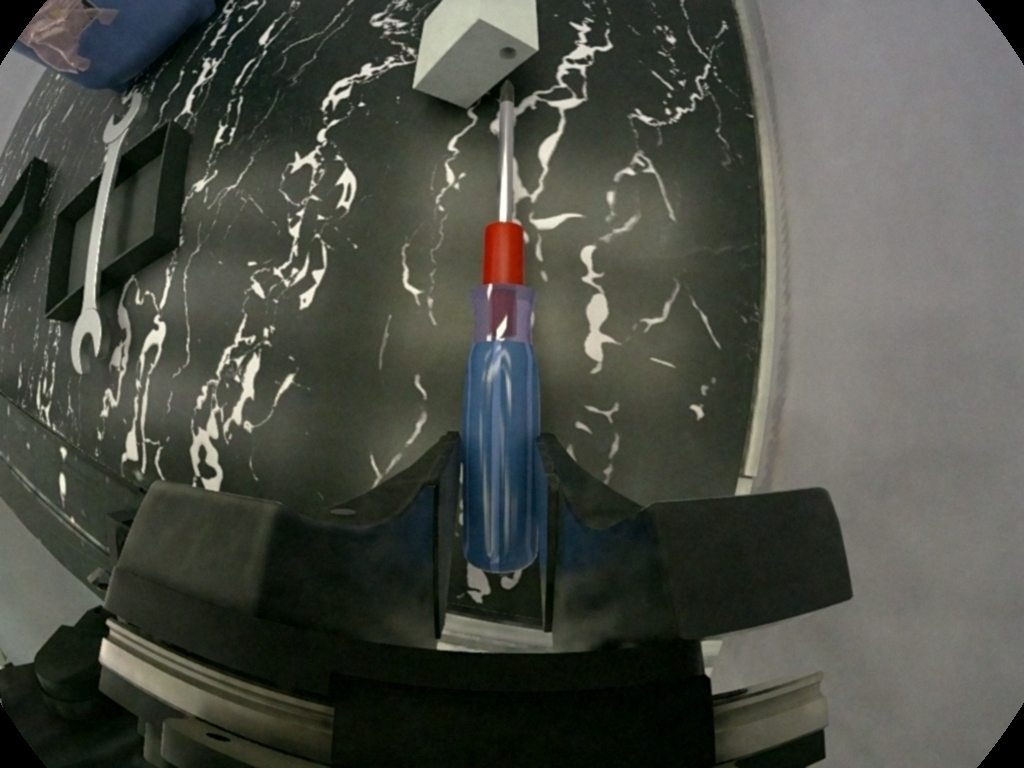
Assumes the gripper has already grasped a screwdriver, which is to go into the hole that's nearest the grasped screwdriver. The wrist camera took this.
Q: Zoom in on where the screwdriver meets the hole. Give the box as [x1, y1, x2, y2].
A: [470, 20, 580, 130]
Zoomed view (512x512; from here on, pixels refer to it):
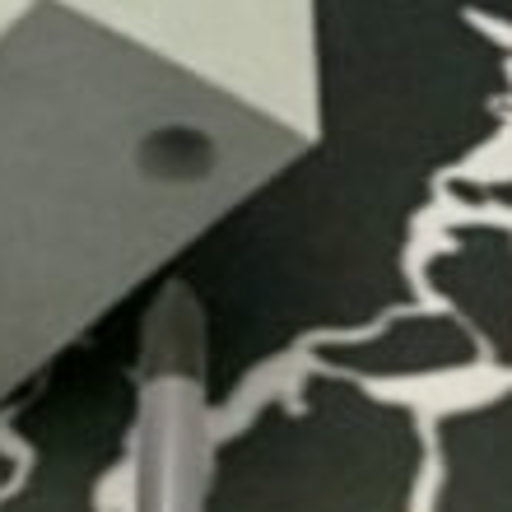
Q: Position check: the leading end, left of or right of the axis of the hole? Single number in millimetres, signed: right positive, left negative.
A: 0
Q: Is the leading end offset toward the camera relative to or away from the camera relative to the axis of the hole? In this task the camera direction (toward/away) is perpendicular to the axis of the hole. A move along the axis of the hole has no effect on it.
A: away
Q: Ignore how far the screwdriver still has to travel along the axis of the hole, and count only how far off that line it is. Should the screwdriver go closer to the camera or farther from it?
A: Closer
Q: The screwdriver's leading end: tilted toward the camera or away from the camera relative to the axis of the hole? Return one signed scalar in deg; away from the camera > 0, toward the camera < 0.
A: 0
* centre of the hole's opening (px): [176, 155]
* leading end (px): [174, 281]
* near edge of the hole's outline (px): [176, 125]
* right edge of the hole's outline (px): [220, 155]
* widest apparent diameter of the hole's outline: 87 px
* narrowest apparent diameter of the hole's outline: 58 px
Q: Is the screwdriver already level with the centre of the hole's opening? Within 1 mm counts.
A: no
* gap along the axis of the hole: 14 mm
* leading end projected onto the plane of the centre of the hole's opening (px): [175, 191]
